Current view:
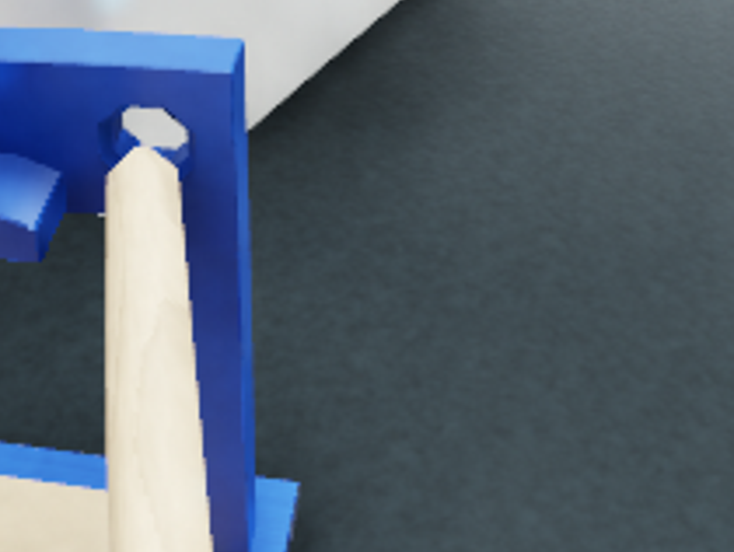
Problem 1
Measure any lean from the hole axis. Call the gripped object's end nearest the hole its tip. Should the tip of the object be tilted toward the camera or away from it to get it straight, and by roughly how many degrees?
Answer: Toward the camera, 11°

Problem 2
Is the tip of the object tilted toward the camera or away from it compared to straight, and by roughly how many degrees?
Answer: Away from the camera, 11°

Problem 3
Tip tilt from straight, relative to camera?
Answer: 11° away from the camera.

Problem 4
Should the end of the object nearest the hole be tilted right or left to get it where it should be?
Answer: right
